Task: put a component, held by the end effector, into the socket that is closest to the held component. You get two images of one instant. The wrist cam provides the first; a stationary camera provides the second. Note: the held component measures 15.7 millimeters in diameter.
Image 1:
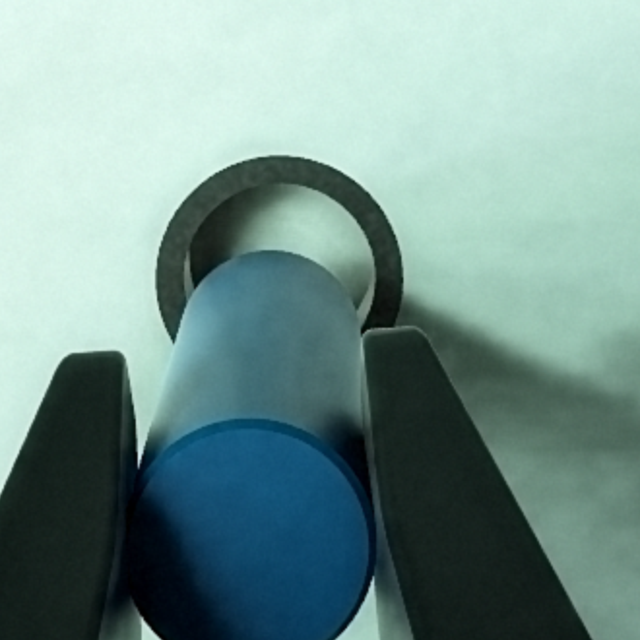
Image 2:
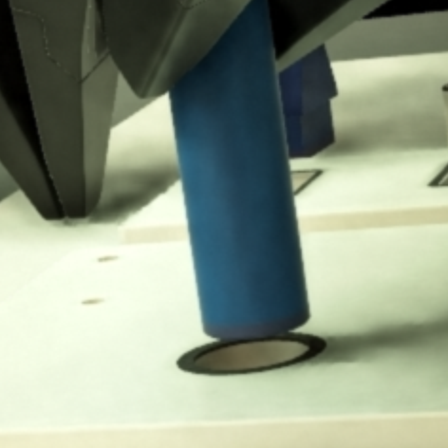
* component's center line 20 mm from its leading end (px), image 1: [263, 408]
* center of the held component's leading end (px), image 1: [270, 339]
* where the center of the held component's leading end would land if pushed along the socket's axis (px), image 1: [271, 324]
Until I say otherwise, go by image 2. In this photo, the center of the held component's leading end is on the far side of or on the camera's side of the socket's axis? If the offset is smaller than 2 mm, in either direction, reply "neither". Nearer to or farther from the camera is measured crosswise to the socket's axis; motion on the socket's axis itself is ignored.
camera's side
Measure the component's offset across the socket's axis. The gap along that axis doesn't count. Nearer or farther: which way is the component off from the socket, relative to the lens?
Nearer
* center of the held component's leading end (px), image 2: [257, 326]
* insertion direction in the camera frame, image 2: [0.14, 0.97, 0.20]
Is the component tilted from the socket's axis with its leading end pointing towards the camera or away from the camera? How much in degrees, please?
0°
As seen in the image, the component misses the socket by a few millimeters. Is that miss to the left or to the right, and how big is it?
To the right, 1.4 mm
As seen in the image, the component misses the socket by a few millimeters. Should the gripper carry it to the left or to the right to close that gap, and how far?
To the left, 1.4 mm
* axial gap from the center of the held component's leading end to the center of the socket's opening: 4.9 mm
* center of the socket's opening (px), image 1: [279, 279]
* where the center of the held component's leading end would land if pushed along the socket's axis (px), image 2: [261, 358]
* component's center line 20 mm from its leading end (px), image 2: [238, 191]
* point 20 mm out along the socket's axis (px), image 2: [233, 220]
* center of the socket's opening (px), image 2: [251, 353]
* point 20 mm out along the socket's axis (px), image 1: [273, 339]
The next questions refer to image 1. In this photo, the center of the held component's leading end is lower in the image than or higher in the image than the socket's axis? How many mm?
4.1 mm lower
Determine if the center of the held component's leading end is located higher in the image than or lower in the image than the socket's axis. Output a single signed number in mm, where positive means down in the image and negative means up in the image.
4.1
